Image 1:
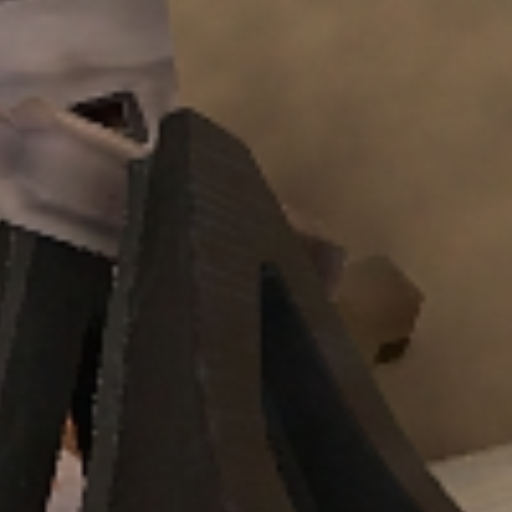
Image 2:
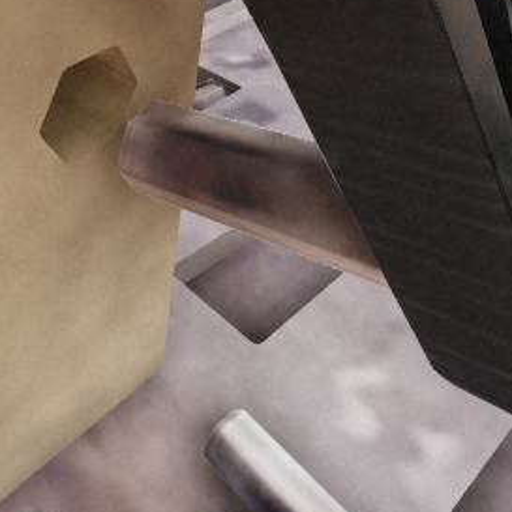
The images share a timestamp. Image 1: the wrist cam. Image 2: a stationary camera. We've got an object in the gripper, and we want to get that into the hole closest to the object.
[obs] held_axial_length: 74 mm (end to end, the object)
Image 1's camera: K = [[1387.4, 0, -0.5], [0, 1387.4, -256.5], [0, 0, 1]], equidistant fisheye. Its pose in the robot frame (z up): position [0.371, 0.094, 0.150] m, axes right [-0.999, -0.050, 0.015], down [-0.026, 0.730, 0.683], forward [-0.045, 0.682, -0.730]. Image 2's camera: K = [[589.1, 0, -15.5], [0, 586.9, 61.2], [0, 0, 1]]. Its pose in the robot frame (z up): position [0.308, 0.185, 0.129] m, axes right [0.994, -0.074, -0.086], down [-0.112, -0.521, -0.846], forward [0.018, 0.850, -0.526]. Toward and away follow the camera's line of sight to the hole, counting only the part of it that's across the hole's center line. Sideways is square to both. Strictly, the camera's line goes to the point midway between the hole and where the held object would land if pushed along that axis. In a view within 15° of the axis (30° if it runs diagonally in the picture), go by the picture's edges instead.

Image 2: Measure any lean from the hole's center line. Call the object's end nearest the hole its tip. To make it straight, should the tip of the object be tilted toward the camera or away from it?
The tip should be tilted 4° away from the camera.

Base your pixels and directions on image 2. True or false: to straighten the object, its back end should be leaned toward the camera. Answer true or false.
true

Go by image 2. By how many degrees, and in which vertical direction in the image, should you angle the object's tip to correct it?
15° up

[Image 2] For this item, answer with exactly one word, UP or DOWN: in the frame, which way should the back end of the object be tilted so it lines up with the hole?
DOWN

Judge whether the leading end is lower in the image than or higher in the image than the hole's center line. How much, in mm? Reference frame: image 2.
0 mm

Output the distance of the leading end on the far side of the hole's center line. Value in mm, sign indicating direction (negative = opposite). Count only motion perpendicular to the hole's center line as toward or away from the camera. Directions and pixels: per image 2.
+7

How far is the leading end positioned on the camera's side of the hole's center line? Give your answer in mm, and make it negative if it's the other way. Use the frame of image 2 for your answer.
-7

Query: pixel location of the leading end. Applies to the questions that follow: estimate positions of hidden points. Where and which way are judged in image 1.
[309, 269]

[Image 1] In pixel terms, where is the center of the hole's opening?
[361, 313]

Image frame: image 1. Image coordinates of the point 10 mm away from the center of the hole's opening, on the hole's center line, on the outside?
[339, 284]

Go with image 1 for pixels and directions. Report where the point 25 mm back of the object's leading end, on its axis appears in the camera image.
[195, 227]

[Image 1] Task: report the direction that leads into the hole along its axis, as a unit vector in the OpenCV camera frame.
[0.45, 0.65, 0.62]

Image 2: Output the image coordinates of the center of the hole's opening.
[90, 106]

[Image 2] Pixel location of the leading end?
[138, 143]

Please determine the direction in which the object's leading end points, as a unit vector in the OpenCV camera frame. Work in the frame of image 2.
[-0.71, -0.20, 0.67]

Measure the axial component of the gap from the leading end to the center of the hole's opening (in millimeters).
3 mm

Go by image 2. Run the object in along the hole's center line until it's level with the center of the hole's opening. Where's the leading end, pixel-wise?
[117, 129]

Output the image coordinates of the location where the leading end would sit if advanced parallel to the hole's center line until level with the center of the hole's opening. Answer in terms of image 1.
[317, 279]
